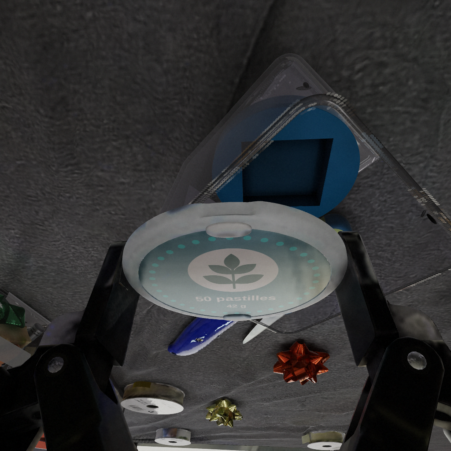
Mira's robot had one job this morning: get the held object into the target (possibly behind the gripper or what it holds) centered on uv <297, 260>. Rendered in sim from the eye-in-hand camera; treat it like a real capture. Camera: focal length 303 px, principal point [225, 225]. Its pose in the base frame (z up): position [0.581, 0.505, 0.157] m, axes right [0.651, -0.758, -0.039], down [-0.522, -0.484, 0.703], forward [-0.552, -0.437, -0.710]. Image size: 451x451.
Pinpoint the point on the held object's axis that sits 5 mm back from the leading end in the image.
[233, 282]
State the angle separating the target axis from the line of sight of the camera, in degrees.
52°
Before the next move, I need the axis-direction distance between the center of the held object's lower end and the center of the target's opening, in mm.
12.1 mm
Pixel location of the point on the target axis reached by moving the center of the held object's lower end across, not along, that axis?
[301, 285]
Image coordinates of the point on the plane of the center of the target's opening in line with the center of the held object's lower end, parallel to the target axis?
[234, 245]
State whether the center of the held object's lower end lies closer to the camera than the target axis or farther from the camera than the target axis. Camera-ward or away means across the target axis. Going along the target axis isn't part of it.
Closer
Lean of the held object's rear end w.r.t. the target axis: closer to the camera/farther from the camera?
Farther
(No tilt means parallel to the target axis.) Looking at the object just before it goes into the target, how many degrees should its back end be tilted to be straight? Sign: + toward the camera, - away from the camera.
+9°
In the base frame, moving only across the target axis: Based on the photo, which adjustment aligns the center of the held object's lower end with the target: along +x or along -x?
+x
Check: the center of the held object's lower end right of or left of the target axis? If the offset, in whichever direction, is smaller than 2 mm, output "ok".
Left
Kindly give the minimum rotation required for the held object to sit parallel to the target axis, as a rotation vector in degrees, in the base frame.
[-7, 5, 0]
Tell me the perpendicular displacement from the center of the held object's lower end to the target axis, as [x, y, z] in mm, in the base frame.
[10.6, -25.1, 0.0]
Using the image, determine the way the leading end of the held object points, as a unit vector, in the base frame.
[0.09, 0.12, -0.99]
